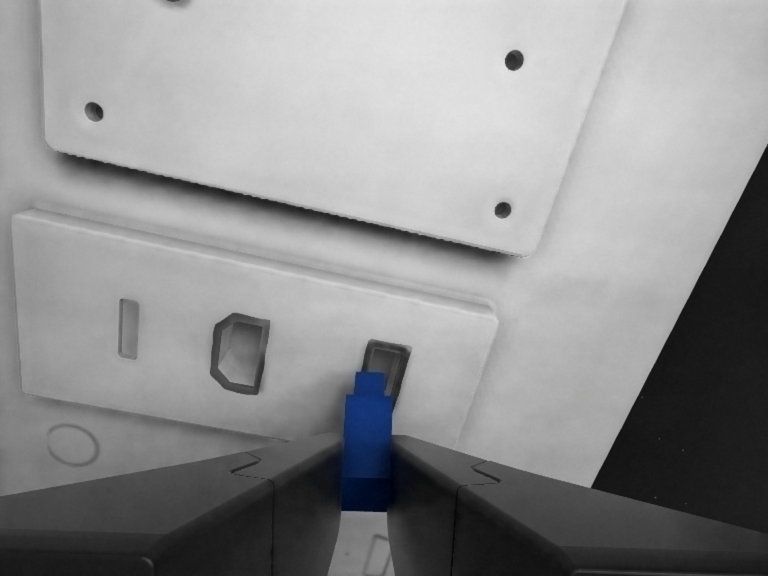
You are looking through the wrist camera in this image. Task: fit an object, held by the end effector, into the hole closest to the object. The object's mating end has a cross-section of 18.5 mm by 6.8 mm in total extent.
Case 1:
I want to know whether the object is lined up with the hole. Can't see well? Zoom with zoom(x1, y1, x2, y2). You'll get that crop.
zoom(250, 240, 510, 500)
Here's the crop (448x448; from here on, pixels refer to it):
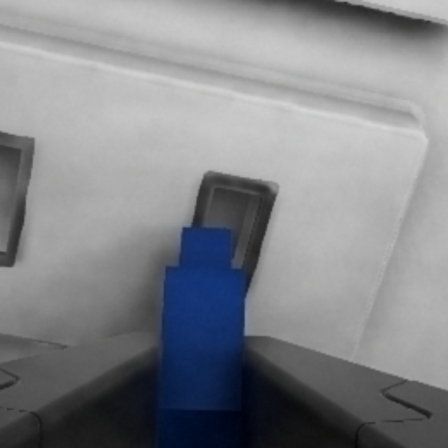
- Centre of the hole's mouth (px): (224, 245)
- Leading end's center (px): (204, 279)
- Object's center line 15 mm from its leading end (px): (201, 362)
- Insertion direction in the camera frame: [-0.01, -0.36, 0.93]
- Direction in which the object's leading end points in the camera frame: [0.00, -0.46, 0.89]
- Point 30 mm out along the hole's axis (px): (225, 389)
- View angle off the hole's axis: 33 degrees
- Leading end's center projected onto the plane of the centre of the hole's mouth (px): (206, 246)
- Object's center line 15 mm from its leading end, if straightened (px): (202, 351)
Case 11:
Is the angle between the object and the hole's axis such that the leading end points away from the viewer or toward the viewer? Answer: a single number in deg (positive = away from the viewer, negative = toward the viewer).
-7
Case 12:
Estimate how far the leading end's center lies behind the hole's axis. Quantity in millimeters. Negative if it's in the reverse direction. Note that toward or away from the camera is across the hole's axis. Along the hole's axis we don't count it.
0
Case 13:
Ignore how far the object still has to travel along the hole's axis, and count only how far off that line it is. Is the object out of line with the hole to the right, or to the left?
left
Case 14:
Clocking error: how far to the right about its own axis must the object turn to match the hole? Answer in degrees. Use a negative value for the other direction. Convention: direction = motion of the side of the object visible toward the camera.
11
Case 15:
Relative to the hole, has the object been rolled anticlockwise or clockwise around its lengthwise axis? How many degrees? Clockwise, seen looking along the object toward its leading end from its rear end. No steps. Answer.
11 degrees anticlockwise
